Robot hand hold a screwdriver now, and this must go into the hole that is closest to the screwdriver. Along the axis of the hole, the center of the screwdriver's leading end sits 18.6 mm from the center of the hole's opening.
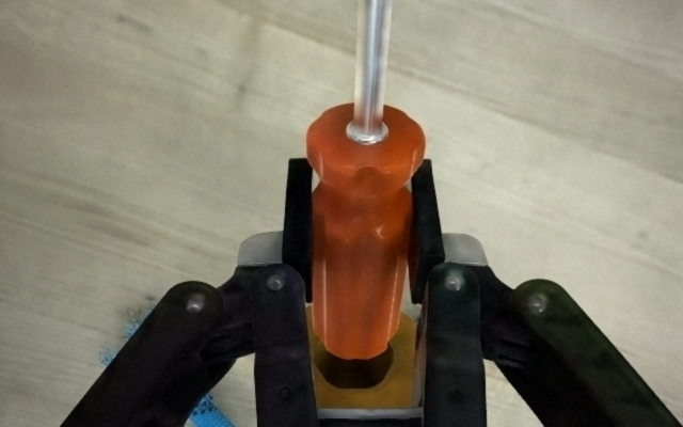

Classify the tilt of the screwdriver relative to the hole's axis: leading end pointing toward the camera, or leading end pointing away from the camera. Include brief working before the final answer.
If it were straight, the screwdriver would be seen about 40° from end-on
It's seen about 34° from end-on
Its rear end leans 40 - 34 = 6° toward the camera, so its leading end points away from the camera
Answer: away
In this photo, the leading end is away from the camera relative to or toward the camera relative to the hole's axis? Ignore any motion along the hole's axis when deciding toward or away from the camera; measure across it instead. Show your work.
Leading end at (355, 328), hole at (353, 354)
Gap along the axis ≈ 18.6 mm
Pushed straight in, it lands at (353, 360)
Its miss has a component of 6.2 px toward the camera
Scale that way ≈ 2.2 px/mm
Offset = 6.2 / 2.2 = 2.8 mm
Answer: toward
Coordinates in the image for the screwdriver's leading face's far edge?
(356, 298)
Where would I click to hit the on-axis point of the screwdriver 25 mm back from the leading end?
(357, 284)
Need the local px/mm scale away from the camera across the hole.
2.2
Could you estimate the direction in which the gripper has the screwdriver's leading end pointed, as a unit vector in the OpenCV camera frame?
[-0.02, 0.72, 0.70]
